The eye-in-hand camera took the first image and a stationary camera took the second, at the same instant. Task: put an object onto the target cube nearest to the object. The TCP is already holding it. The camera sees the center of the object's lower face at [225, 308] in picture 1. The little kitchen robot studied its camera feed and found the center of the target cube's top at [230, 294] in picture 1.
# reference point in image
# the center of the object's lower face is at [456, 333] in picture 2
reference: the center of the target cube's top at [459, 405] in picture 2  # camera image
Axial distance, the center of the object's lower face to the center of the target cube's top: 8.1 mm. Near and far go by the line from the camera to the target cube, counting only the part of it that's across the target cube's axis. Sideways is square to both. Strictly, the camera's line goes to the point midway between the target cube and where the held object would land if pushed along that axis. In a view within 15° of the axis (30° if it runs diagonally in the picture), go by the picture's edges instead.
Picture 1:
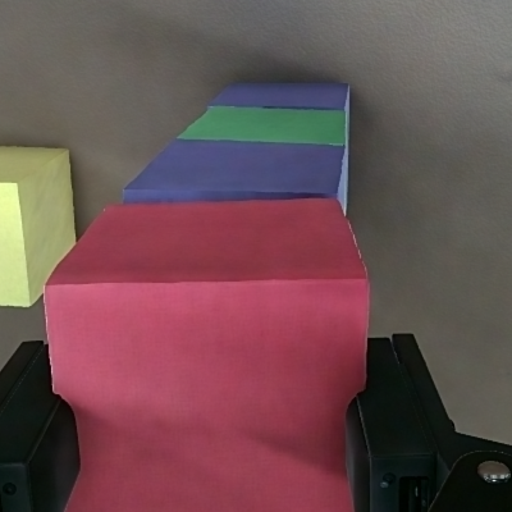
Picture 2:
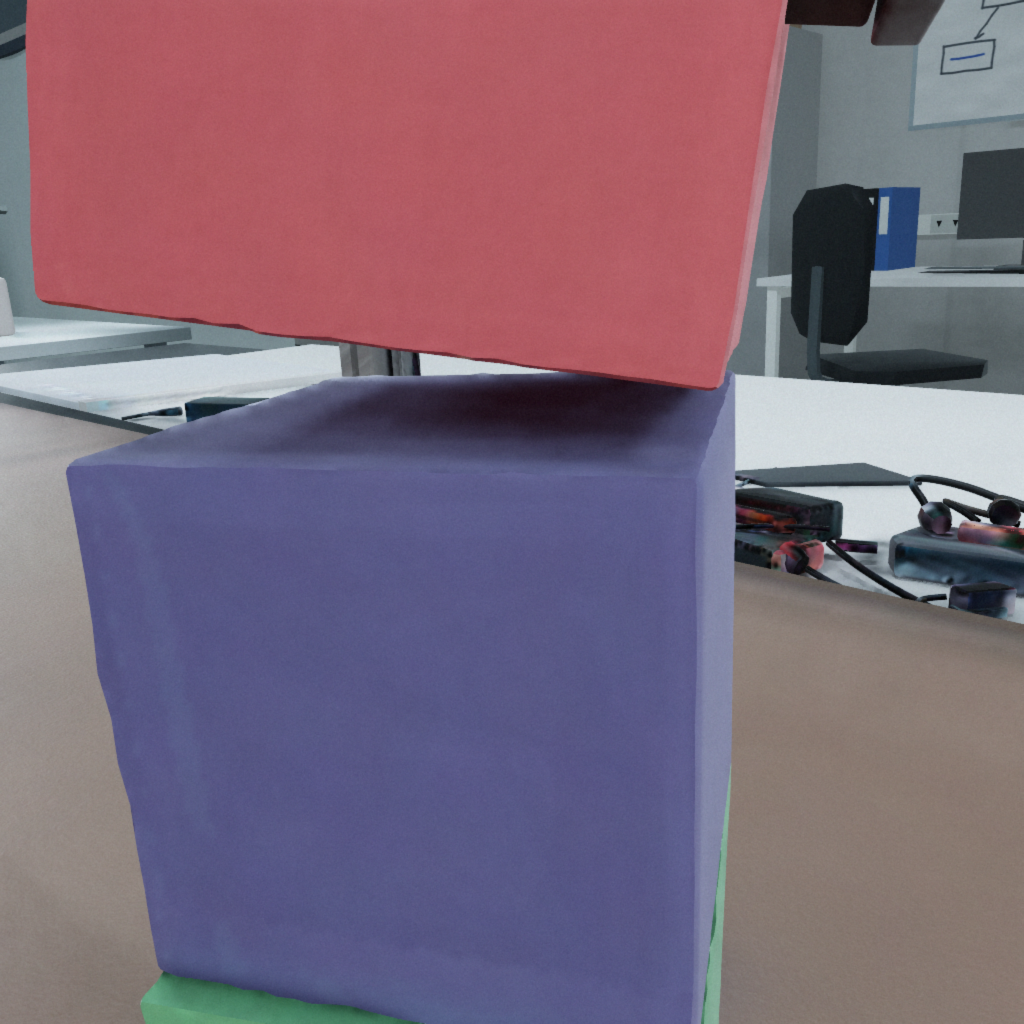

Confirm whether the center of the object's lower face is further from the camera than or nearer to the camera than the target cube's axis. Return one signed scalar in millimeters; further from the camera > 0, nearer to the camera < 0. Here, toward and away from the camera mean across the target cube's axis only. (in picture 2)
-0.2
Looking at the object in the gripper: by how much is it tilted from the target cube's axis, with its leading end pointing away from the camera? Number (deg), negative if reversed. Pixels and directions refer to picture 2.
-1
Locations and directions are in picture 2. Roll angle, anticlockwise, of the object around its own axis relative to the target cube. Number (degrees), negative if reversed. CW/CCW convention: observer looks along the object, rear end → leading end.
1
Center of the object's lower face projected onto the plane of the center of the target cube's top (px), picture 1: [231, 295]
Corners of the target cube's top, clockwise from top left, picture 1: [119, 186], [339, 192], [336, 397], [131, 386]
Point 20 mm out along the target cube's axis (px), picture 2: [448, 221]
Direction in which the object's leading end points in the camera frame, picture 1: [-0.04, -0.18, 0.98]
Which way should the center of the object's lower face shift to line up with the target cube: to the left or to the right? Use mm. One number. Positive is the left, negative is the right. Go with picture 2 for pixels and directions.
0.1
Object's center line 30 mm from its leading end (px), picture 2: [483, 39]
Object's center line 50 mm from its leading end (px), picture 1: [214, 409]
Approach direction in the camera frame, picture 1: [0.10, -0.25, 0.96]
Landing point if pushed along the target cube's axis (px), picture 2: [460, 406]
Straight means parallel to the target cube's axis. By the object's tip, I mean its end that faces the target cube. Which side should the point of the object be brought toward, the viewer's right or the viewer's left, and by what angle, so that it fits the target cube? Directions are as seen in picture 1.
The viewer's right, 6°
